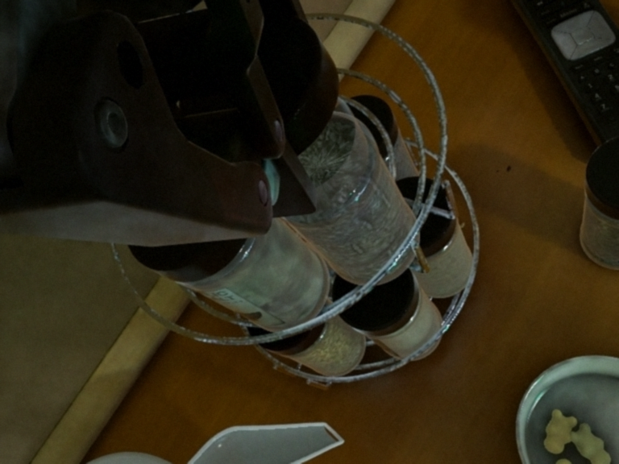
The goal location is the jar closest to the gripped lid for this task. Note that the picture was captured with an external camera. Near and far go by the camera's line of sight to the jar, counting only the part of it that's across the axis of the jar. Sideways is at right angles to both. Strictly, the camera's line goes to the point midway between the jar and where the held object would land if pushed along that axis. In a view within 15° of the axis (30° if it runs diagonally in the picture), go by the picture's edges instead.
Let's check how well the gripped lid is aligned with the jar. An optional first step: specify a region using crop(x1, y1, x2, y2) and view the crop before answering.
crop(100, 0, 390, 290)
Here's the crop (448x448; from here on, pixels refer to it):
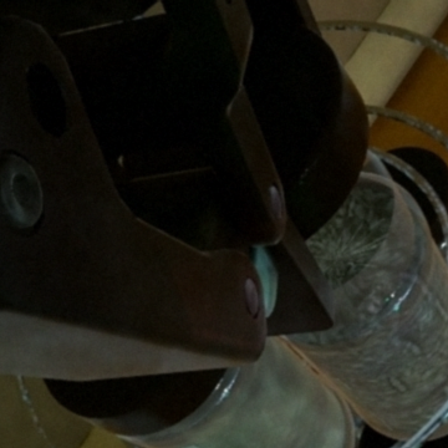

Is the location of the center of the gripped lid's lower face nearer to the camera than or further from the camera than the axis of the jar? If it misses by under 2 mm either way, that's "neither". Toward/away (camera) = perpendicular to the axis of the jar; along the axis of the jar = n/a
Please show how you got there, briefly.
Lower end at (259, 161), jar at (329, 252)
Gap along the axis ≈ 36.2 mm
Pushed straight on, it lands at (330, 255)
Its miss has a component of 3.4 px nearer to the camera
Scale that way ≈ 3.54 px/mm
Offset = 3.4 / 3.54 = 1.0 mm
=> neither

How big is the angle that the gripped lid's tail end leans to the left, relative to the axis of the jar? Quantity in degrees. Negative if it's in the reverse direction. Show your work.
Lower end at (259, 161)
10 mm back along its center line: (232, 130)
If it were straight, that would be at (234, 128)
The difference has a component of 2.5 px to the left
At about 5.65 px/mm, that's 2.5 / 5.65 = 0.4 mm
Its tail end leans asin(0.4 / 10) = 2° that way, so its lower end points to the right
=> 2
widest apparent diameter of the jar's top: 195 px
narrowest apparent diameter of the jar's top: 153 px
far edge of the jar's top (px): (285, 193)
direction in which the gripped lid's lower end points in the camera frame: [0.42, 0.36, 0.83]
